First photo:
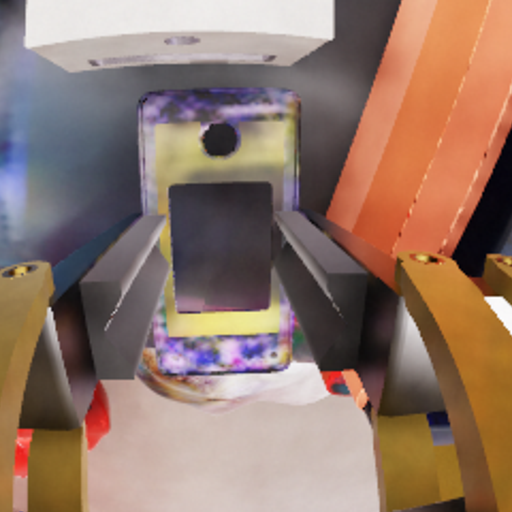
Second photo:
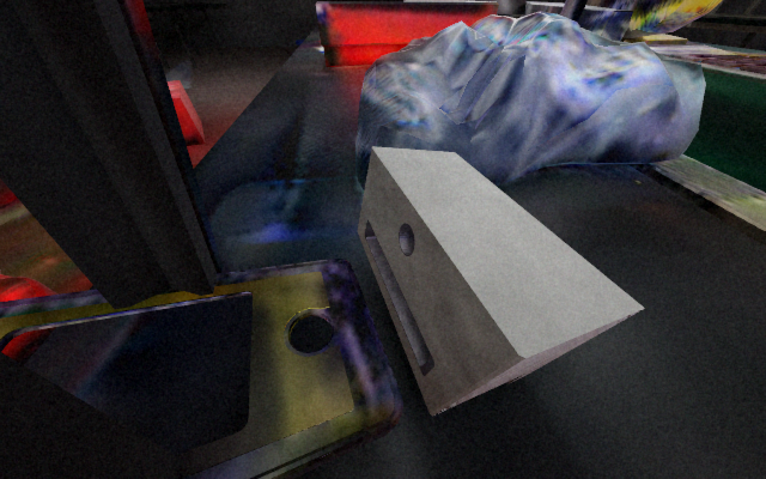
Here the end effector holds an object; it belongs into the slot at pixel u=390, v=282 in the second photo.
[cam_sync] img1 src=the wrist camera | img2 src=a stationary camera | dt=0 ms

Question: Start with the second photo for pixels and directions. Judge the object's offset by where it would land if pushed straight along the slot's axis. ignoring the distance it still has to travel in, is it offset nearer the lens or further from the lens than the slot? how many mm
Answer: nearer the lens, 5 mm

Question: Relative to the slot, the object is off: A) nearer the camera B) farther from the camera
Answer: A

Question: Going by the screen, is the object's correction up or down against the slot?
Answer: The correction is up on the screen.

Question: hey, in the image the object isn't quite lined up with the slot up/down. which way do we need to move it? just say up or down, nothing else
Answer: up
